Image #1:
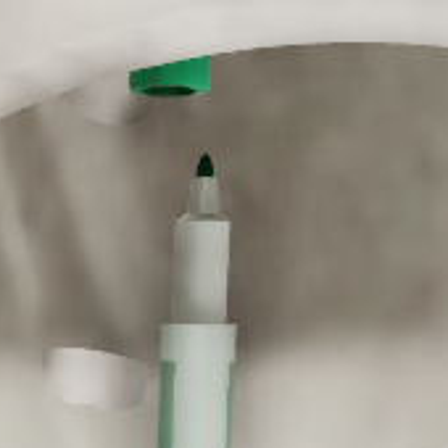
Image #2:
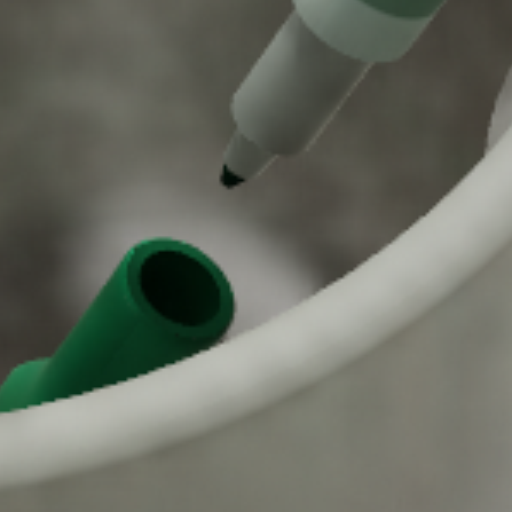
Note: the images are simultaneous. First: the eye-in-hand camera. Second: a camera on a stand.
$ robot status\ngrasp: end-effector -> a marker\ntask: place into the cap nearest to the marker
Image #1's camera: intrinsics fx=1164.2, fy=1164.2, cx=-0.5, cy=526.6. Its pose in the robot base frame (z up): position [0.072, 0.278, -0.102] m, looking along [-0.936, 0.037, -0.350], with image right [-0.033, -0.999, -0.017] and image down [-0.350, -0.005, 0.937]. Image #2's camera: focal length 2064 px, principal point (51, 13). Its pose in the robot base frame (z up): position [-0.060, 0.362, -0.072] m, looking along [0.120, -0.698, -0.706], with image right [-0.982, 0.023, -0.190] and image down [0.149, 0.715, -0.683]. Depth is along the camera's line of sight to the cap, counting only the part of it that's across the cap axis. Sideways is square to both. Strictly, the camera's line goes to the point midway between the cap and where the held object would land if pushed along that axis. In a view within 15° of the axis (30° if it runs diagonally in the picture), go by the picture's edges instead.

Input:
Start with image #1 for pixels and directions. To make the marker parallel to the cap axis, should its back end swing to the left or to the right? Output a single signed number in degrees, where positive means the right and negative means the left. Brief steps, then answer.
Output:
Leading end at (205, 153)
30 mm back along its center line: (195, 387)
If it were straight, that would be at (192, 387)
The difference has a component of 3.8 px to the right
At about 7.55 px/mm, that's 3.8 / 7.55 = 0.5 mm
Its back end leans asin(0.5 / 30) = 1° that way, so its leading end points to the left
=> -1
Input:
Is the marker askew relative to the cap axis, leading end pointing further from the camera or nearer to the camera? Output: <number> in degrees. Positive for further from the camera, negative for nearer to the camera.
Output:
-1
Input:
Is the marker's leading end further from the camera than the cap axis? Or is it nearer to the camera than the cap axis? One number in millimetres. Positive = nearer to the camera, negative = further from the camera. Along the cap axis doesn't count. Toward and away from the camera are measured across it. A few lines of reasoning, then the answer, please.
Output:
Image #1: leading end at (205, 153), cap at (168, 91)
Image #2: leading end at (225, 185), cap at (180, 287)
Let g be the gap along the axis, d the offset away from image #1's camera, and s the offset to the right in image #1
s ≈ 5.1 mm
In image #1 it looks 7.5 mm out along the axis: 0.99 g + 0.15 d = 7.5
In image #2 it looks -2.0 mm across the axis (right is positive): 0.78 d - 0.62 s = -2.0
Solving: g = 7.4 mm, d = 1.5 mm
=> -1.5
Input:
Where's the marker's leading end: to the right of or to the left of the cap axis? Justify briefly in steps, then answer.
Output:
Leading end at (205, 153), cap at (168, 91)
Gap along the axis ≈ 7.4 mm
Pushed straight in, it lands at (209, 93)
Its miss has a component of 40.8 px to the right
Scale that way ≈ 7.96 px/mm
Offset = 40.8 / 7.96 = 5.1 mm
=> Right
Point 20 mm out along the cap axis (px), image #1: (160, 253)
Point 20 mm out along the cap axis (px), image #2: (290, 139)
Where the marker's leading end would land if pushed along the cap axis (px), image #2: (187, 237)
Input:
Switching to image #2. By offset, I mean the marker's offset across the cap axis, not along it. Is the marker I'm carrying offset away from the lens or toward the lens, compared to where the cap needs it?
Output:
It's offset away from the lens.
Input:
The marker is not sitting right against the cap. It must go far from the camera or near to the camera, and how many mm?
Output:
Near to the camera, by 5.0 mm.
